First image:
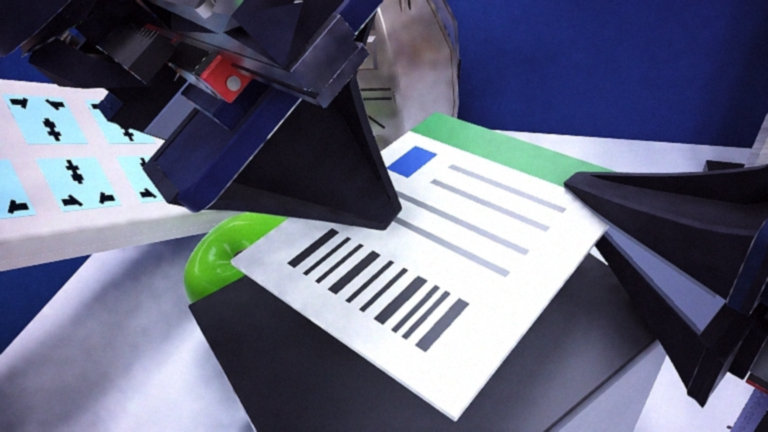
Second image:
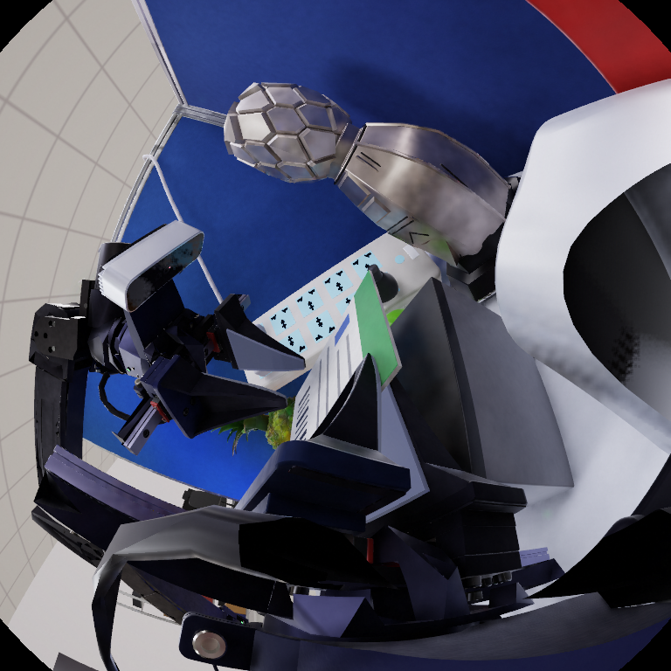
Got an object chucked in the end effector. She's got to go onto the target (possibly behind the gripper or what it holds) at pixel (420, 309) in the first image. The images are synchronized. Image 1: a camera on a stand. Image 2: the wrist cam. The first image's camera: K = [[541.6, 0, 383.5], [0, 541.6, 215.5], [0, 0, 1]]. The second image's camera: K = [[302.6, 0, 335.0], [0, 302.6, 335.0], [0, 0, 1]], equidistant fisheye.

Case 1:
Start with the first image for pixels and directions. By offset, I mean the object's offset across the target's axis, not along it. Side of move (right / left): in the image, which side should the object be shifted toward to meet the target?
Left

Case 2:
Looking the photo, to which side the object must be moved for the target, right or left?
Left

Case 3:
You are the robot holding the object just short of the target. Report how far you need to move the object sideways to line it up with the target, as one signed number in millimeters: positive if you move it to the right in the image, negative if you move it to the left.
-10 mm

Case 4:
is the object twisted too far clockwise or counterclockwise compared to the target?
counterclockwise

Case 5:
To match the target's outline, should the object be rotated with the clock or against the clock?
with

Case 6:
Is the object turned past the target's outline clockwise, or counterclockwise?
counterclockwise

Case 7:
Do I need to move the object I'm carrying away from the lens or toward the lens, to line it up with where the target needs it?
I need to move it toward the lens.
